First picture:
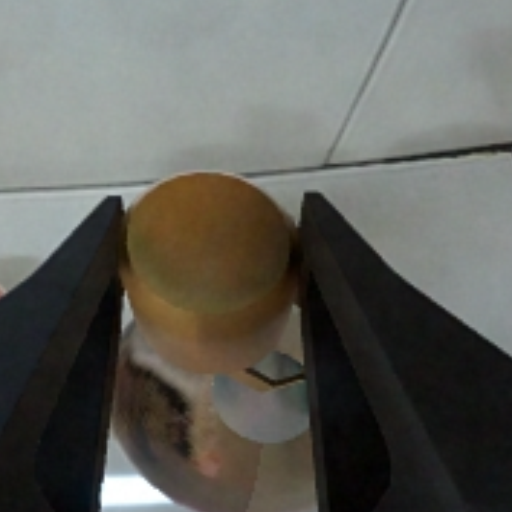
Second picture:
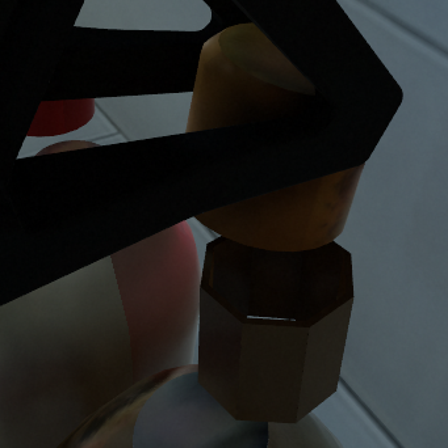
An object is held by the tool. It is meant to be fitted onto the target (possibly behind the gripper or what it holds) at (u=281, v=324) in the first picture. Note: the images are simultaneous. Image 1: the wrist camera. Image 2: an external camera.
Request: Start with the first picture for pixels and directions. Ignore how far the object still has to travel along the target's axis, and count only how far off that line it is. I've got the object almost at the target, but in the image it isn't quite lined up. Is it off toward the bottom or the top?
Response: top

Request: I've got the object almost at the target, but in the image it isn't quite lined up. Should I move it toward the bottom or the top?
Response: bottom

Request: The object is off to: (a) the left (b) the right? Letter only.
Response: a

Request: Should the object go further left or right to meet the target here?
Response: right

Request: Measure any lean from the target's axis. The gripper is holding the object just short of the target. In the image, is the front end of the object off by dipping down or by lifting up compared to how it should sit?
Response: down
